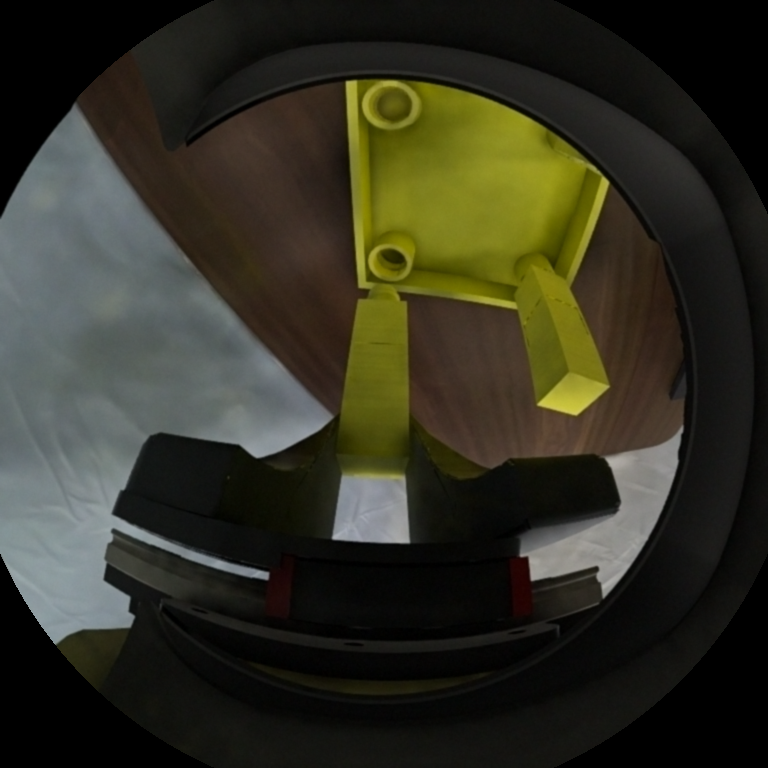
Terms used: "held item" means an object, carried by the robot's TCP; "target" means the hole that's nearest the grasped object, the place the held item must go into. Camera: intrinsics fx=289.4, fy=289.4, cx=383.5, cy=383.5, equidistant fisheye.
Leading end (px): x=383, y=294
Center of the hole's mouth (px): x=389, y=263
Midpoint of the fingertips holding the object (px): x=375, y=409
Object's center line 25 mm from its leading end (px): x=381, y=317
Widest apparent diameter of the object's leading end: 29 px
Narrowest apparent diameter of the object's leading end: 23 px
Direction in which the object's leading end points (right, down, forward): [0.04, -0.81, 0.58]
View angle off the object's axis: 36.7 degrees
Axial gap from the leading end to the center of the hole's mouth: 20 mm
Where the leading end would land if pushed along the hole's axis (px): x=387, y=280
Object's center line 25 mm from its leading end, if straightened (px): x=376, y=317
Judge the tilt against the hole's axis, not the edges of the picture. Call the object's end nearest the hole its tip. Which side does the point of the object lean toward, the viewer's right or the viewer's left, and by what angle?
The viewer's left, 8.0°
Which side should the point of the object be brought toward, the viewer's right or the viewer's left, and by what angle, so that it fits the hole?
The viewer's right, 8.0°
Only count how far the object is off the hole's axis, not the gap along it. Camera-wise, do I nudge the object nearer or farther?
nearer
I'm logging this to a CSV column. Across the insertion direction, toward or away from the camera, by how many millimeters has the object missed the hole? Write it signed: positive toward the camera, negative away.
-15
